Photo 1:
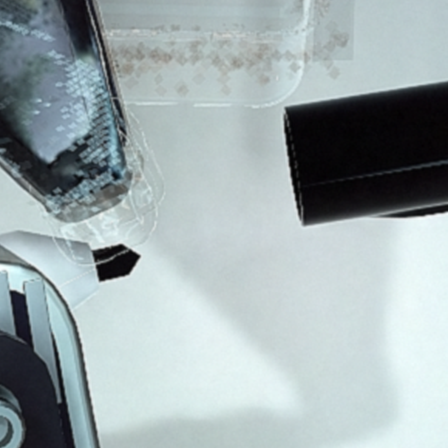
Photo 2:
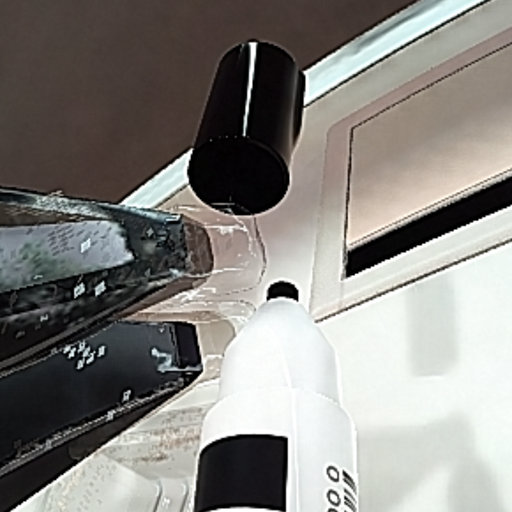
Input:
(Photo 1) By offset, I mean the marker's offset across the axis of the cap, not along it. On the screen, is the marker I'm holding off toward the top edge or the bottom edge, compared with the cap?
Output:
bottom
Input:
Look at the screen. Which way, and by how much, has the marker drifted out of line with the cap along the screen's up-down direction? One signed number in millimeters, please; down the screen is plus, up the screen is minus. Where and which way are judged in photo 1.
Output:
+7.8 mm
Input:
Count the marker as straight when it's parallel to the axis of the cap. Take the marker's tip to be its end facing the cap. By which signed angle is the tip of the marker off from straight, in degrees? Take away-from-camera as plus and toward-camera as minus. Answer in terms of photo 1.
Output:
+4.3°
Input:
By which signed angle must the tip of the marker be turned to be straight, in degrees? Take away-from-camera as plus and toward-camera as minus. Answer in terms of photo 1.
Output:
-4.3°
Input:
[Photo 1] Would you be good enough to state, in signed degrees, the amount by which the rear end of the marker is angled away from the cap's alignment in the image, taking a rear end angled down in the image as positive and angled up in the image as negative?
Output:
+4.0°
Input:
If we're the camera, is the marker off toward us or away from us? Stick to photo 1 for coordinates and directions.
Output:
away from us
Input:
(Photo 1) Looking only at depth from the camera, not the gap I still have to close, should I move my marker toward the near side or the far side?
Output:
Toward the near side.
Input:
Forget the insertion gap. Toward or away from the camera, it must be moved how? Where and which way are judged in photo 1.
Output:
Toward the camera
